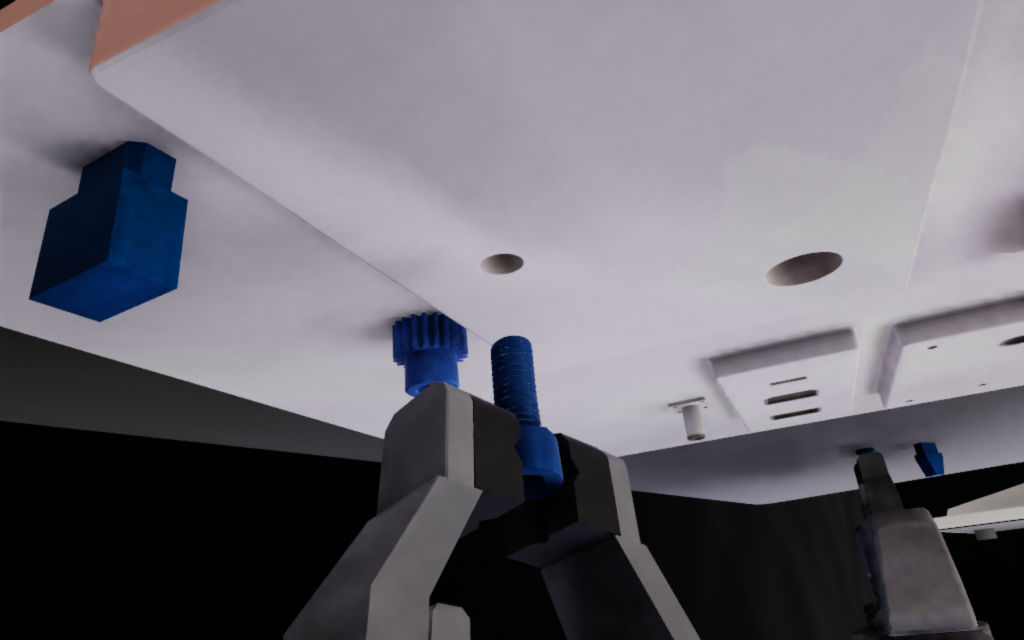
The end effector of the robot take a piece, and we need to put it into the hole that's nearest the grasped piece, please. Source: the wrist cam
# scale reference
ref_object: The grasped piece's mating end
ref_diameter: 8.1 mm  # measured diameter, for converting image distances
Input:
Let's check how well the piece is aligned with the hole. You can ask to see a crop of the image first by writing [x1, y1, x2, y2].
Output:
[340, 120, 700, 480]
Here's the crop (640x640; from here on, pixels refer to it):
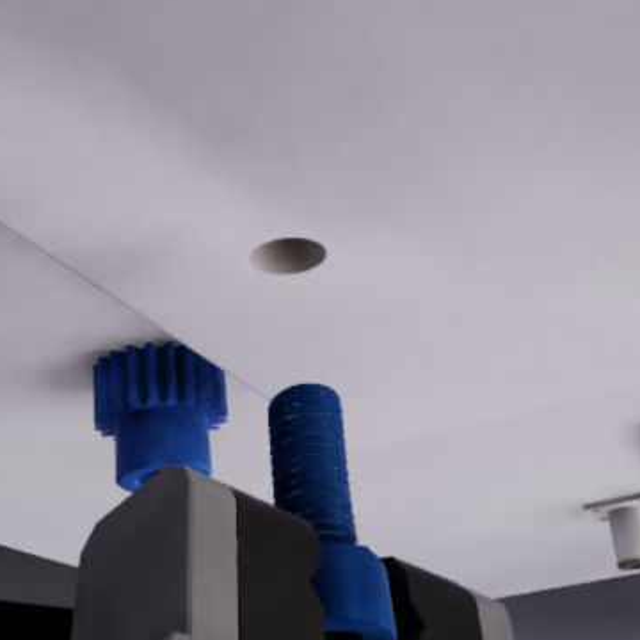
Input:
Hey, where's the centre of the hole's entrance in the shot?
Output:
[287, 257]
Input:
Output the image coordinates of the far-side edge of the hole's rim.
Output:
[289, 275]
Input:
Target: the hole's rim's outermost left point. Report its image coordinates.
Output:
[248, 261]
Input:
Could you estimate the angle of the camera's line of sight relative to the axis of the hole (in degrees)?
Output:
62 degrees
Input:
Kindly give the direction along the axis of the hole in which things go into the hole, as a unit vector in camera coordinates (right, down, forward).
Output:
[-0.10, -0.92, 0.39]
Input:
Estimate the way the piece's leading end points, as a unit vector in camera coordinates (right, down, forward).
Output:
[-0.08, -0.77, 0.63]
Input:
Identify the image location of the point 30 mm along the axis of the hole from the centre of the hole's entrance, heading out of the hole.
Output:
[312, 502]
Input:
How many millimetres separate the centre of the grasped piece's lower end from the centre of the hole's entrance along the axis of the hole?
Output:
21 mm
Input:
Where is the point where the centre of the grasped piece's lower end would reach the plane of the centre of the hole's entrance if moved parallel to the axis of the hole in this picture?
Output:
[286, 230]
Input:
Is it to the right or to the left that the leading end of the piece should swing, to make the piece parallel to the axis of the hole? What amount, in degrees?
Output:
0 degrees
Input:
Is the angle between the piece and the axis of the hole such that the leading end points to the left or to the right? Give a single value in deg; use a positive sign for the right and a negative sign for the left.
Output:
0
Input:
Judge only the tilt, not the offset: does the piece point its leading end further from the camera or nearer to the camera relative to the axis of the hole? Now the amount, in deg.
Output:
further, 16 degrees
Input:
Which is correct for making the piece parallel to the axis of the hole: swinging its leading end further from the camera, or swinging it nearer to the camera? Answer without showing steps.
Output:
nearer
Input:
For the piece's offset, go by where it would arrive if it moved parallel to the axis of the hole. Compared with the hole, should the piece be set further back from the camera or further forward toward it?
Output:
Further back
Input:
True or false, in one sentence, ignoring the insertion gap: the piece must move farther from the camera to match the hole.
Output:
True, it must move farther from the camera.
